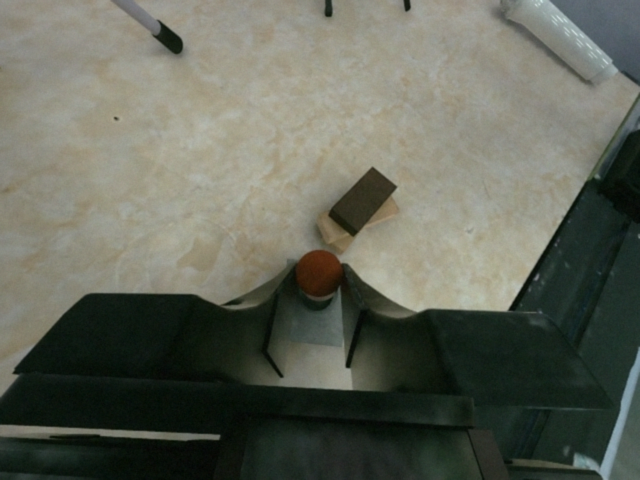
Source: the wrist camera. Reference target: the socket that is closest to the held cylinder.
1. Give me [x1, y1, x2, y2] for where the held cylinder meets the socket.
[260, 240, 370, 350]
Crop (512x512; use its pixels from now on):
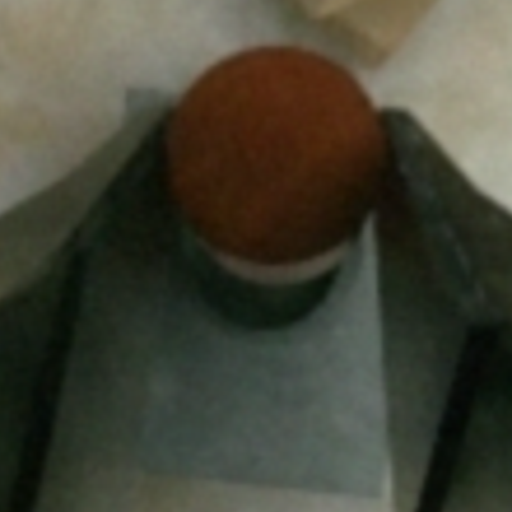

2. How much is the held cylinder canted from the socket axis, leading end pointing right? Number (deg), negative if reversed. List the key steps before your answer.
Leading end at (278, 189)
20 mm back along its center line: (276, 164)
If it were straight, that would be at (299, 174)
The difference has a component of 22.7 px left
At about 6.95 px/mm, that's 22.7 / 6.95 = 3.3 mm
Its tail end leans asin(3.3 / 20) = 9° that way, so its leading end points right
So: 9

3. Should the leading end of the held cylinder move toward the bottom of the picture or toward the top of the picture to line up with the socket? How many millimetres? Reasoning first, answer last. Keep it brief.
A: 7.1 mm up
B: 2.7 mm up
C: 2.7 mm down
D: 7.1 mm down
Leading end at (278, 189), socket at (275, 237)
Gap along the axis ≈ 8.7 mm
Pushed straight in, it lands at (270, 195)
Its miss has a component of 42.6 px toward the top of the picture
Scale that way ≈ 6.04 px/mm
Offset = 42.6 / 6.04 = 7.1 mm
So: D

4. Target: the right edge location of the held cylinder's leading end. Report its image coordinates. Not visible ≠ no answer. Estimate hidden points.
(370, 188)

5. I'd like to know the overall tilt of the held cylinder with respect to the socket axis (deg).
10 degrees
